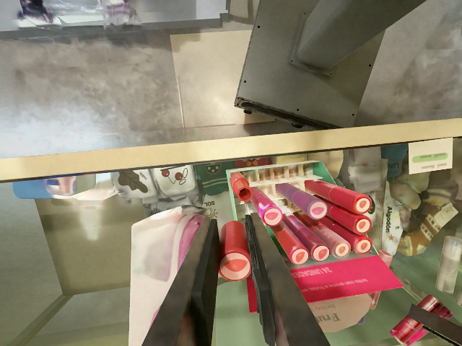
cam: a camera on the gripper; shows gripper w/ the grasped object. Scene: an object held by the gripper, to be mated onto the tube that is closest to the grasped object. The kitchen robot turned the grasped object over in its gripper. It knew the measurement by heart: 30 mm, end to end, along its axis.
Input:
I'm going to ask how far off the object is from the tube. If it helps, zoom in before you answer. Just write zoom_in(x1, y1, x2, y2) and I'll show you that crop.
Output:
zoom_in(180, 170, 300, 290)
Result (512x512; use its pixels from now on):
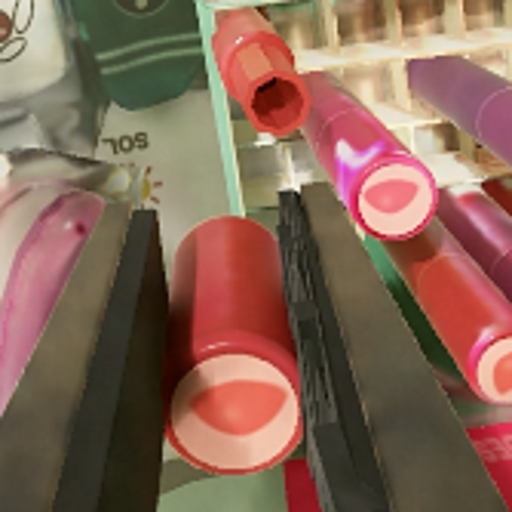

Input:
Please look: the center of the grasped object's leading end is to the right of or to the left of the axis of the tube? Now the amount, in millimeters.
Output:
16.3 mm left

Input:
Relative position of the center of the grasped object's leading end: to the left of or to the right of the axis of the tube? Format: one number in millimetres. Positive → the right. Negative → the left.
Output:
-16.3

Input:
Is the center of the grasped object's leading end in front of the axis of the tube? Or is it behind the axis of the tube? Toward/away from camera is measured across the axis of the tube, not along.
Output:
behind

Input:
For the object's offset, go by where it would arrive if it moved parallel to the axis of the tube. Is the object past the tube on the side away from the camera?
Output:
Yes

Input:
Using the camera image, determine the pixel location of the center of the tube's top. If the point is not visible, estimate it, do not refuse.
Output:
(277, 103)

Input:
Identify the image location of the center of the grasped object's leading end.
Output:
(228, 267)

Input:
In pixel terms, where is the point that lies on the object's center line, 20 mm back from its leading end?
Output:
(232, 352)

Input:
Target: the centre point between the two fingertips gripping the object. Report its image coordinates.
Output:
(225, 268)

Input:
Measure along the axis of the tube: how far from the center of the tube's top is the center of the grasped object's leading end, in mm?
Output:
26.4 mm

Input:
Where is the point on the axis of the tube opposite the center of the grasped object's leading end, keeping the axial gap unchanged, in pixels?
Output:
(306, 153)

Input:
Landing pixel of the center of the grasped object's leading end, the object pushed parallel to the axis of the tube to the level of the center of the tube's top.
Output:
(216, 195)
